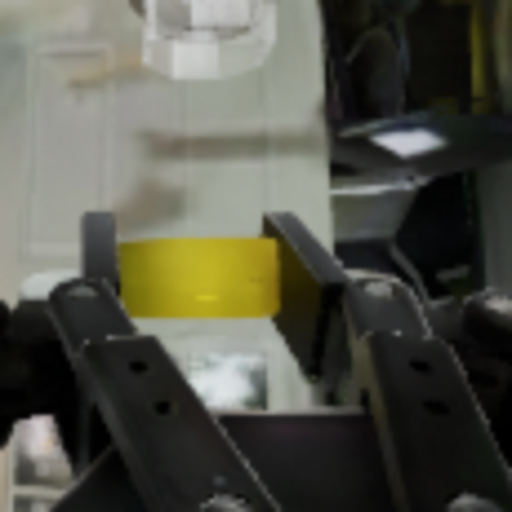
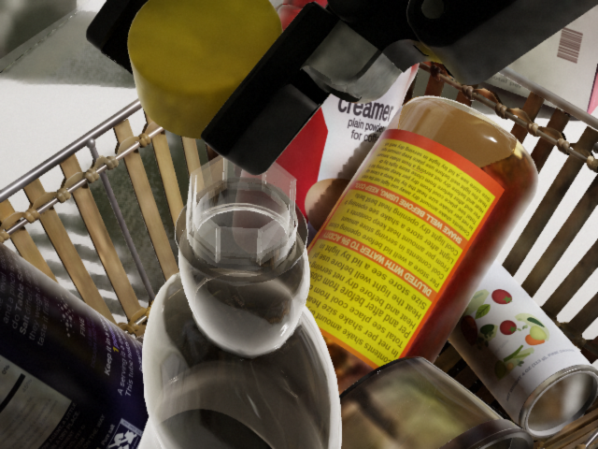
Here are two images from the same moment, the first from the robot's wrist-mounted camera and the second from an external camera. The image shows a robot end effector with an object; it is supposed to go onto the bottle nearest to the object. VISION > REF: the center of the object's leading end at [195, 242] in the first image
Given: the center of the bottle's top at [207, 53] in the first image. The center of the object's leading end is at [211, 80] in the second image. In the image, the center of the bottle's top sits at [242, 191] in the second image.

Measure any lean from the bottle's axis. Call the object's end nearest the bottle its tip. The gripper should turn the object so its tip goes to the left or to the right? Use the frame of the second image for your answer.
So the tip goes to the left.
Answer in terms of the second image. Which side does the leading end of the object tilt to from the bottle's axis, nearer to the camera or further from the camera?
further
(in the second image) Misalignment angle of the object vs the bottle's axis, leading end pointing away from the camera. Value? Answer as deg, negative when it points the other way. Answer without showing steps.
8
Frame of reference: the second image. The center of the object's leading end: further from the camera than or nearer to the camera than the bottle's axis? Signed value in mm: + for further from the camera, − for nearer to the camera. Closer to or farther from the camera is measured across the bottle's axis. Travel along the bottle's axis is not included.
-4.2
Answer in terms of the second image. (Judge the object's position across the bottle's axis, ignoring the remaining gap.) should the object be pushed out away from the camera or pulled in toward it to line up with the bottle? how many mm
pushed out away from the camera, 4.2 mm
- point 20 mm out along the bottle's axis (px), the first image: [208, 138]
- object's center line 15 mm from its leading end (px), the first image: [197, 310]
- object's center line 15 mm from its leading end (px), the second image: [205, 35]
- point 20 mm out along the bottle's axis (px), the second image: [243, 134]
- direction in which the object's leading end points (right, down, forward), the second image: [0.04, 0.56, 0.83]
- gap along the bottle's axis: 41.2 mm
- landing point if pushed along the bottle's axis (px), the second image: [213, 203]
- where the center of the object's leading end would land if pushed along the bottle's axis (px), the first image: [192, 69]
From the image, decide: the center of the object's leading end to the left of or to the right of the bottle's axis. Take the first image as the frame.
left
